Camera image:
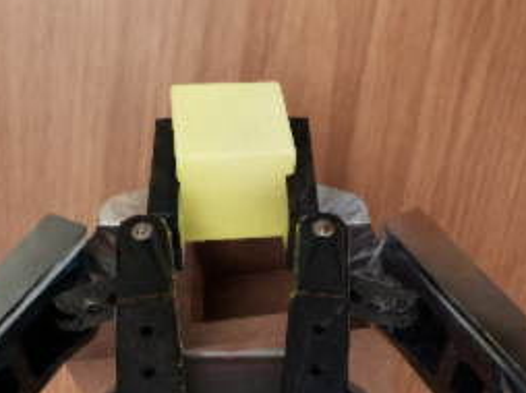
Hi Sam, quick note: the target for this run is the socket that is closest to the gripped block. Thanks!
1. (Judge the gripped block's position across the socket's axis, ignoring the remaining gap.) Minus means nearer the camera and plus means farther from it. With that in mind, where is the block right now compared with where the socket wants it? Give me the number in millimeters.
+7.0 mm
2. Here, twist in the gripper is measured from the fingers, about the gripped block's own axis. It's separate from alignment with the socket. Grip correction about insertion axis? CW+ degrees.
+5°
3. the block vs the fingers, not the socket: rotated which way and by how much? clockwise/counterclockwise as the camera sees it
counterclockwise, 5°
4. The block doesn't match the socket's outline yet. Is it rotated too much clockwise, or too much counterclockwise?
It's rotated too much counterclockwise.
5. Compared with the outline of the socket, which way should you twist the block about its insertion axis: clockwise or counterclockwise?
Twist it clockwise.
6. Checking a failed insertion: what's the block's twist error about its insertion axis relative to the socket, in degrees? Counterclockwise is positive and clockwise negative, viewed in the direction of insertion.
5°
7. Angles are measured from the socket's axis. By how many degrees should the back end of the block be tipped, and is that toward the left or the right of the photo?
11°, toward the left.
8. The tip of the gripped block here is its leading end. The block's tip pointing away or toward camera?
away
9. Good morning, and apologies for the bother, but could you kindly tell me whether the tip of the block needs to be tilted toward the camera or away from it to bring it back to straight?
Toward
